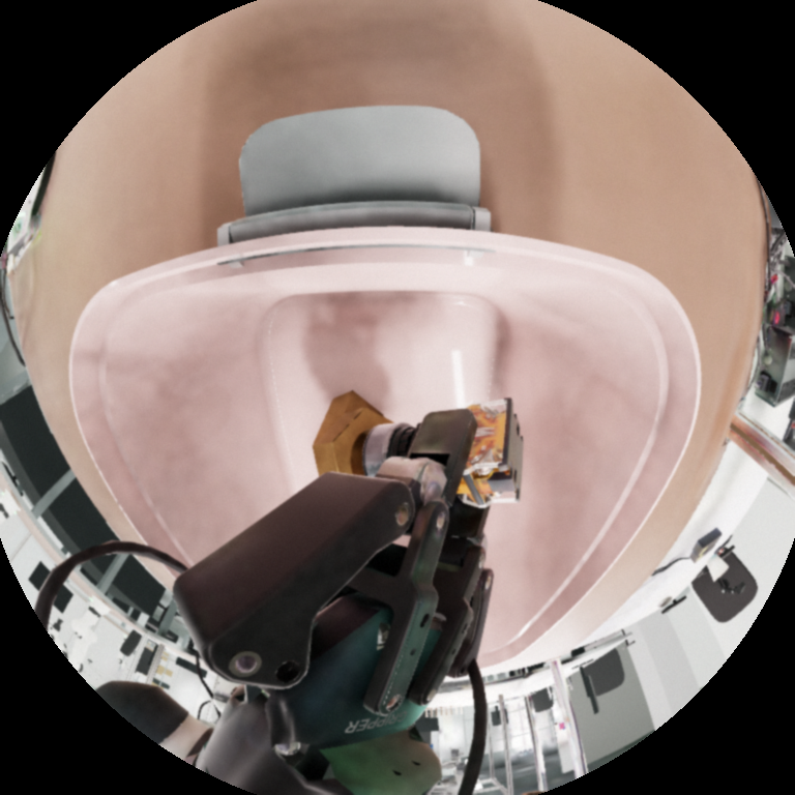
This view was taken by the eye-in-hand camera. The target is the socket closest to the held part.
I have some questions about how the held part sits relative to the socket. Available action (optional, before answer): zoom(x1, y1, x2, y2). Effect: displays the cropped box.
zoom(260, 310, 570, 620)
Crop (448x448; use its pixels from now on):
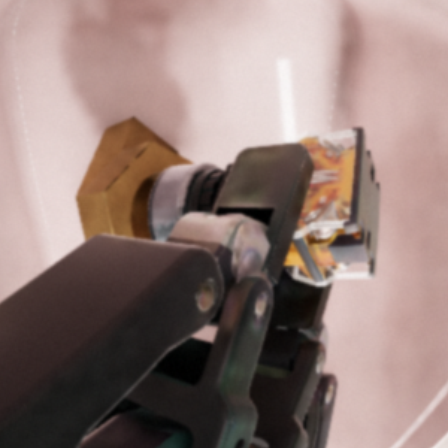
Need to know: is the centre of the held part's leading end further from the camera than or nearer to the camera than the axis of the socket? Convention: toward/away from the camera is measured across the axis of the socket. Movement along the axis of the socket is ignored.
nearer
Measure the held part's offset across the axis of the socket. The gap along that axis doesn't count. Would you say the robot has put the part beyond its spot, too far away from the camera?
No
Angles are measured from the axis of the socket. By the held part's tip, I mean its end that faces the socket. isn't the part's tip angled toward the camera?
yes
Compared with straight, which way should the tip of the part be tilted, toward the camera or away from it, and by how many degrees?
Away from the camera, 12°
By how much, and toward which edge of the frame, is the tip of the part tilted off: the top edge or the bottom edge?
3° toward the top edge
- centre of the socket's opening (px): [169, 218]
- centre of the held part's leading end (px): [175, 215]
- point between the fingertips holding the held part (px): [293, 194]
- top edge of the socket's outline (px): [165, 171]
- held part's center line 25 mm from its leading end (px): [238, 213]
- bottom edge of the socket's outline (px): [174, 266]
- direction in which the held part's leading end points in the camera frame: [-0.83, 0.15, 0.53]
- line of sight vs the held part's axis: 53 deg
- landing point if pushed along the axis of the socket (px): [140, 218]
